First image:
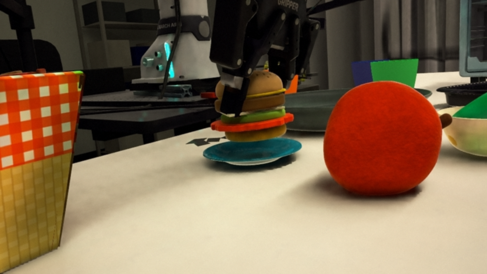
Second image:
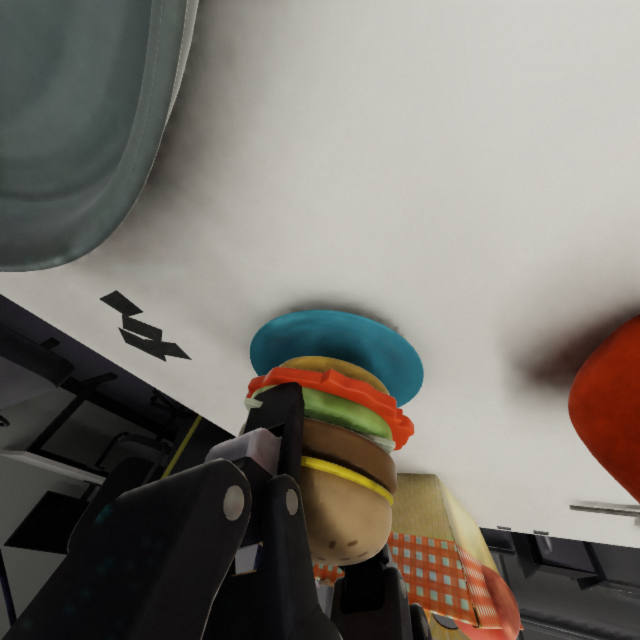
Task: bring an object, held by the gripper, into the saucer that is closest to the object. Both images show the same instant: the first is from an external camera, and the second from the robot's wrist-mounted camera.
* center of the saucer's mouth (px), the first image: [252, 147]
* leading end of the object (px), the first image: [256, 136]
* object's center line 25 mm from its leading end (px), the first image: [253, 111]
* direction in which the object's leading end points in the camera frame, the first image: [0.10, 0.98, 0.16]
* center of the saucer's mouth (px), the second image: [332, 376]
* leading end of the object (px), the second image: [330, 388]
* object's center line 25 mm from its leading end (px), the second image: [320, 437]
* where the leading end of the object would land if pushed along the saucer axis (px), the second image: [333, 371]
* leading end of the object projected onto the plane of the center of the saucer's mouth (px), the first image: [256, 147]
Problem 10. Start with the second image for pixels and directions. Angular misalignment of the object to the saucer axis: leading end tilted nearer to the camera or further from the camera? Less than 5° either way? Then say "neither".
neither
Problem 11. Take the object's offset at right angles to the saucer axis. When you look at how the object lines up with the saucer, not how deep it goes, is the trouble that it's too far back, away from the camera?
No
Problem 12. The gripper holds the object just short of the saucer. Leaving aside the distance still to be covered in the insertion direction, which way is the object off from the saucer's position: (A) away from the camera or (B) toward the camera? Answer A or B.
B
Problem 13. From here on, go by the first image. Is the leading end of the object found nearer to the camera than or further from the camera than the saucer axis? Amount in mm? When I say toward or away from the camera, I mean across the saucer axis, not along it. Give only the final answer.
further, 2 mm
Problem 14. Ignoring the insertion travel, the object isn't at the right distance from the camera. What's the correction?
Bring it closer to the camera.
